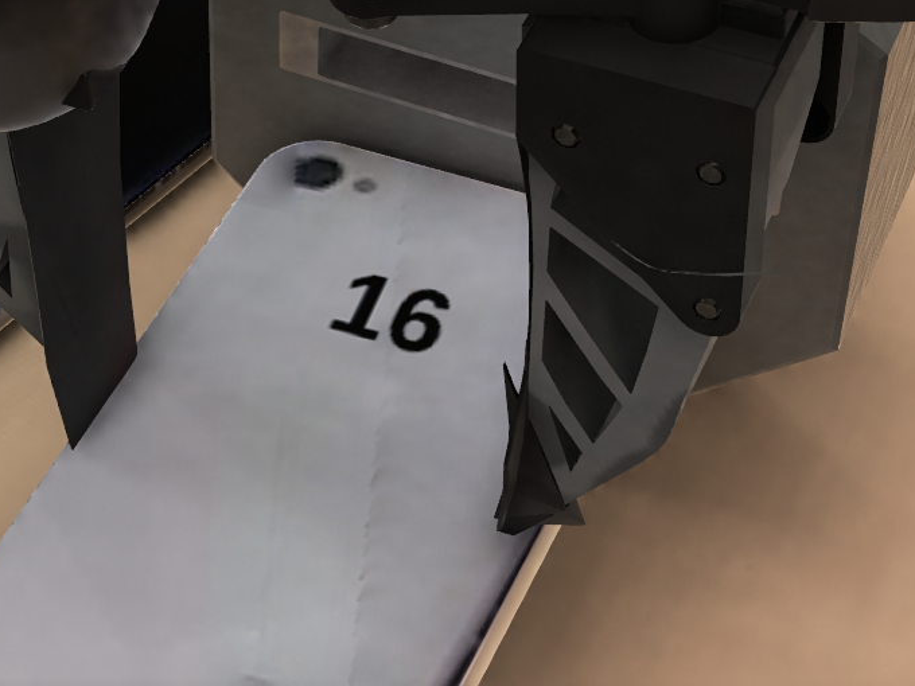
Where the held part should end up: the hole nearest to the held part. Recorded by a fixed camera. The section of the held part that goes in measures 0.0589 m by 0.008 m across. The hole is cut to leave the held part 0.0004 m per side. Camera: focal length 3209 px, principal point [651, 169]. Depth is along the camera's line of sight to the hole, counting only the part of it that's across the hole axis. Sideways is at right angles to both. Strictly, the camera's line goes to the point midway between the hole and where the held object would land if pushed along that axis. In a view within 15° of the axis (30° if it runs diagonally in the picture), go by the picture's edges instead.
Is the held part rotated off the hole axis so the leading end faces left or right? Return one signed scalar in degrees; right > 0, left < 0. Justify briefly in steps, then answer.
Leading end at [486, 202]
50 mm back along its center line: [334, 456]
If it were straight, that would be at [338, 459]
The difference has a component of 5.3 px left
At about 8.09 px/mm, that's 5.3 / 8.09 = 0.7 mm
Its back end leans asin(0.7 / 50) = 1° that way, so its leading end points right
Answer: 1

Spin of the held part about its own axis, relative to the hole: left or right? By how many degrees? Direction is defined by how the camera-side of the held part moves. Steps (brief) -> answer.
Across its leading end, its midline runs from [312, 154] to [665, 251]
Matched to the hole, that would run from [312, 147] to [664, 257]
So it's rolled about 3° left
Answer: left, 3°

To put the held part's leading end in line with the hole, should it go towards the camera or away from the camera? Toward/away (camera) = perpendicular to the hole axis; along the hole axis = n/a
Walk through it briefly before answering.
Leading end at [486, 202], hole at [527, 113]
Gap along the axis ≈ 2.4 mm
Pushed straight in, it lands at [493, 190]
Its miss has a component of 84.2 px away from the camera
Scale that way ≈ 5.17 px/mm
Offset = 84.2 / 5.17 = 16.3 mm
Answer: towards
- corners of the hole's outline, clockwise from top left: [318, 26], [745, 152], [738, 201], [317, 75]
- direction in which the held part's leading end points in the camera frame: [0.34, -0.62, 0.71]
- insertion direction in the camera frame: [0.33, -0.63, 0.70]
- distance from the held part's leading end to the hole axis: 16.3 mm
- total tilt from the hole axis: 1°
